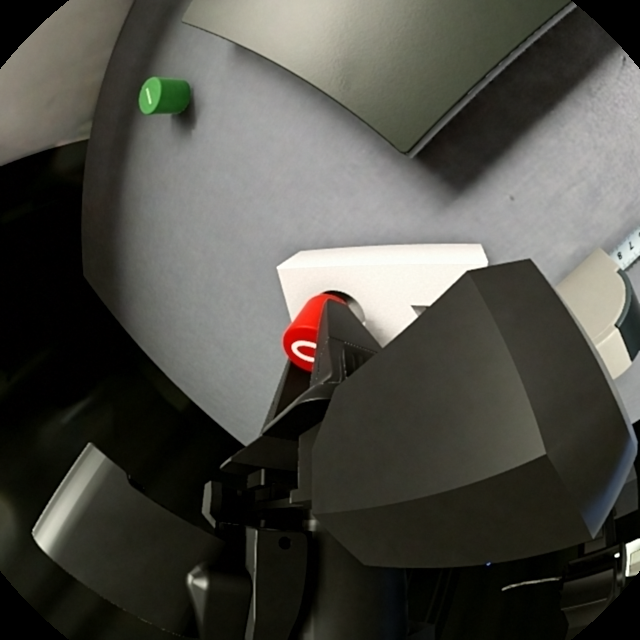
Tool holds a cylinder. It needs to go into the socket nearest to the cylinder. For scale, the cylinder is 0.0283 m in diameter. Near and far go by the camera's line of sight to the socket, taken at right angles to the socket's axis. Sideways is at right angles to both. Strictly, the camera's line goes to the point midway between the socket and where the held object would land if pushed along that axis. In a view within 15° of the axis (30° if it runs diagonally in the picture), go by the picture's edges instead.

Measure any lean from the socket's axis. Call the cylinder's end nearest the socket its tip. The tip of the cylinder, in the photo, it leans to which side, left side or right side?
left
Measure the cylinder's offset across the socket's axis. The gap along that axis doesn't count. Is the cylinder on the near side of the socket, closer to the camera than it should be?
Yes
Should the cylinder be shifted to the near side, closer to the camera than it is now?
No
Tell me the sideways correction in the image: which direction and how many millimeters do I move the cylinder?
Right, 3.5 mm
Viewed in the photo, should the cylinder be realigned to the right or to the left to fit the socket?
Right
